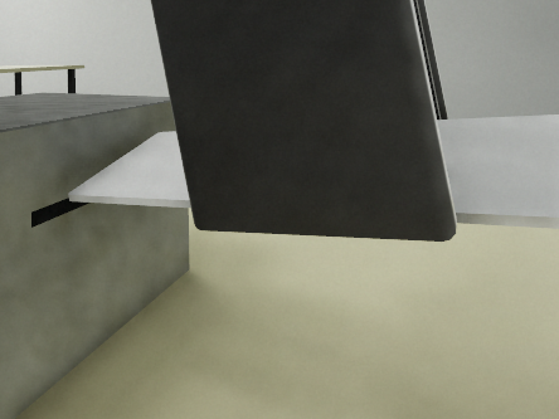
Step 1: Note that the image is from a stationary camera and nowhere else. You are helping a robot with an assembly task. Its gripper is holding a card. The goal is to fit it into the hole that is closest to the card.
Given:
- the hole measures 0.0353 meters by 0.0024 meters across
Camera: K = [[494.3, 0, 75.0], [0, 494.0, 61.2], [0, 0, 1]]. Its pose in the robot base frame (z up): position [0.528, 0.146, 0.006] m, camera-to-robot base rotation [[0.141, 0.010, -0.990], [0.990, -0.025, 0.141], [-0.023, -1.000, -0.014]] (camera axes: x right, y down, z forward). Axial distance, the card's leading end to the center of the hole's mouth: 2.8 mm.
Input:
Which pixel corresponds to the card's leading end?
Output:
(119, 161)

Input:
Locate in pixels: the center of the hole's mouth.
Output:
(95, 194)

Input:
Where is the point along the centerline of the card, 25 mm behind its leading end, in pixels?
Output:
(253, 161)

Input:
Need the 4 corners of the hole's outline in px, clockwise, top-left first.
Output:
(31, 212), (142, 169), (142, 180), (31, 227)

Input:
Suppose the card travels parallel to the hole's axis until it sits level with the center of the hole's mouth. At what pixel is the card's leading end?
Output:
(107, 160)

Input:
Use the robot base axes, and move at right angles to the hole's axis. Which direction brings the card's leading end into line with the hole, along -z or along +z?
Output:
-z

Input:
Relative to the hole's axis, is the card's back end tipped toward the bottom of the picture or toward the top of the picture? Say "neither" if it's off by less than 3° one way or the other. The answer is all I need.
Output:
up

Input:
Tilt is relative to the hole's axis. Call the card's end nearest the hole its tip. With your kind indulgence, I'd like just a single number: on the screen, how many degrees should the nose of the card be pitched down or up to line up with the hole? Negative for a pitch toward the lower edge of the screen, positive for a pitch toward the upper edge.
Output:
+6°

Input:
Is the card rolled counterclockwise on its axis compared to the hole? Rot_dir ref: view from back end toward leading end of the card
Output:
yes

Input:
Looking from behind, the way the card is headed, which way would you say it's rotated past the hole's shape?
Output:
Counterclockwise.

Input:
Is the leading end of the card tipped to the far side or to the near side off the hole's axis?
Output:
far side

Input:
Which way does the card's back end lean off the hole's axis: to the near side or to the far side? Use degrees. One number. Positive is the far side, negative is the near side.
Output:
-2

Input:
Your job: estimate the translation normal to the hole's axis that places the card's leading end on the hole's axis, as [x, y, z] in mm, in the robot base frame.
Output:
[3.0, -3.0, -5.5]

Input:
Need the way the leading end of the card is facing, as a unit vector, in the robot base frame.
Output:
[-0.70, -0.70, -0.11]

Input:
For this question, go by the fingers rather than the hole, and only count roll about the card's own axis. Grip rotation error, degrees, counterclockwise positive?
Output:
+10°

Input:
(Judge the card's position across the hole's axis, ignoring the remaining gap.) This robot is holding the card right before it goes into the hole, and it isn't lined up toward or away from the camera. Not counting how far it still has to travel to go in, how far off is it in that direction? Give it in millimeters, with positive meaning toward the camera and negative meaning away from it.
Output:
-2.5 mm

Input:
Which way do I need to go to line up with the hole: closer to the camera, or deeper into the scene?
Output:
Closer to the camera.
